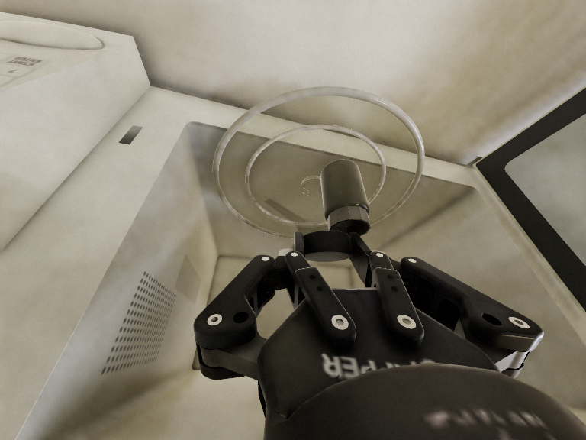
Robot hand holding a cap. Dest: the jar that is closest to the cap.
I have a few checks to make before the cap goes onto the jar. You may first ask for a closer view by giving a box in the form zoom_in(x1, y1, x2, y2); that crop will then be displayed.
zoom_in(240, 140, 410, 310)
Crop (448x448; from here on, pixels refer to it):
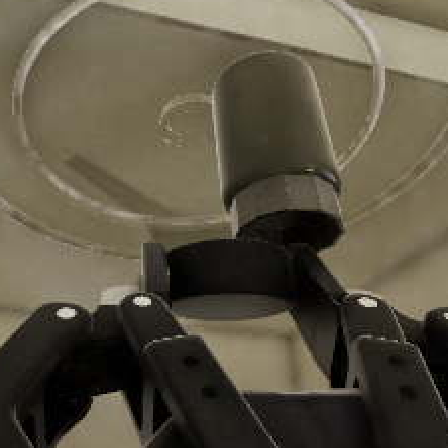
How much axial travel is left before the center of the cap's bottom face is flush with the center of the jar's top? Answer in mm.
8.2 mm
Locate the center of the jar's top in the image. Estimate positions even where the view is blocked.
(288, 237)
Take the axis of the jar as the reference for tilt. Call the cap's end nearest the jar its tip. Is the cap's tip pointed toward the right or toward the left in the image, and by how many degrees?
Toward the right, 3°
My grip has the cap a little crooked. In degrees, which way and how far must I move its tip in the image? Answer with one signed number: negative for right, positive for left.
3°
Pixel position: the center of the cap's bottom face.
(224, 258)
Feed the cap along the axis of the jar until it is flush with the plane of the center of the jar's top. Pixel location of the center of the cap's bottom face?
(222, 237)
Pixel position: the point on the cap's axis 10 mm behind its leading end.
(225, 287)
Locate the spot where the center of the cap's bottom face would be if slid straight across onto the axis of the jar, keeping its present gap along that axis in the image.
(292, 258)
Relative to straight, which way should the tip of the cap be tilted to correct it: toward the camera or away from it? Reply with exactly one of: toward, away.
away
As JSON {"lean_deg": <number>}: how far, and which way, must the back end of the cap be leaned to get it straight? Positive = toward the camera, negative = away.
{"lean_deg": 9}
